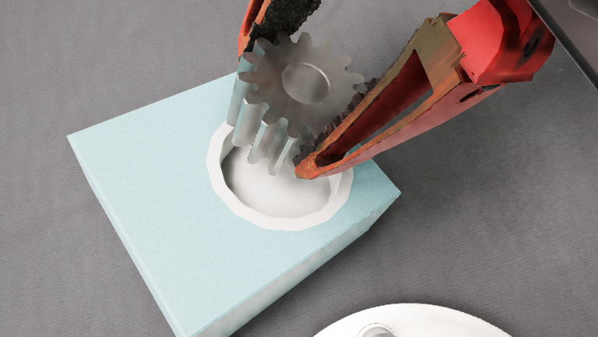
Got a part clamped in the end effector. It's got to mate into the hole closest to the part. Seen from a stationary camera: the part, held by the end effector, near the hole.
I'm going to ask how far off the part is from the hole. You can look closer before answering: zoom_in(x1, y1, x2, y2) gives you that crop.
zoom_in(170, 0, 440, 270)
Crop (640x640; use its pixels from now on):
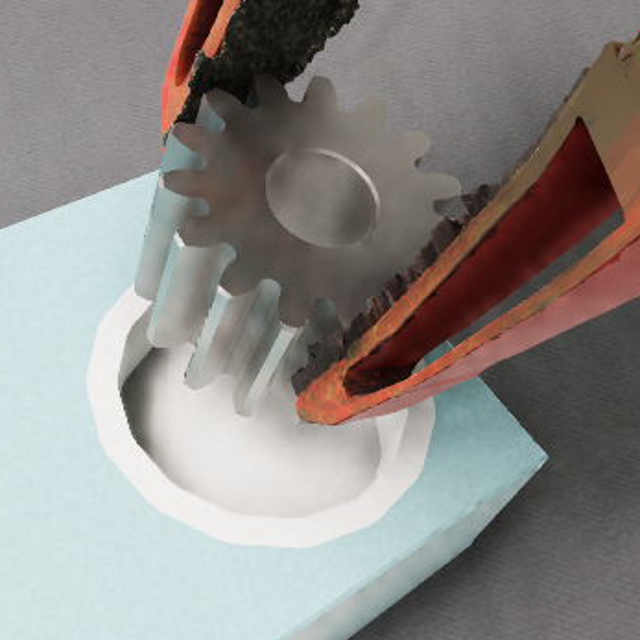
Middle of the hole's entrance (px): (266, 383)
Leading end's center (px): (274, 297)
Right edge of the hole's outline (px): (406, 427)
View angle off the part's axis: 35°
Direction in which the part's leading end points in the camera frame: [-0.28, 0.43, 0.86]
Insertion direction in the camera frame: [-0.21, 0.51, 0.84]
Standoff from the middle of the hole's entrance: 8 mm
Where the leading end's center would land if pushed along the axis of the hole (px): (264, 328)
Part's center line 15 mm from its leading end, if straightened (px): (293, 233)
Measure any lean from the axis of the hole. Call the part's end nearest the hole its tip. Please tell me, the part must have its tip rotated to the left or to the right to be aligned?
To the right.
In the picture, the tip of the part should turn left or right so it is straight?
right
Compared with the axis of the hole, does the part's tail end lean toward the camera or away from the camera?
Toward
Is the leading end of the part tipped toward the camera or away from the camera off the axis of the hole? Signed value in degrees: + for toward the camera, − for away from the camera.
-3
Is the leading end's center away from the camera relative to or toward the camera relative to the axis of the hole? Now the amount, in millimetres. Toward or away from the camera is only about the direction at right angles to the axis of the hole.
10 mm away
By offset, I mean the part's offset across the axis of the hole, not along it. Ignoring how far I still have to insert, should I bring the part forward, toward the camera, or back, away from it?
I should bring it forward.
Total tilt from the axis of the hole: 6°
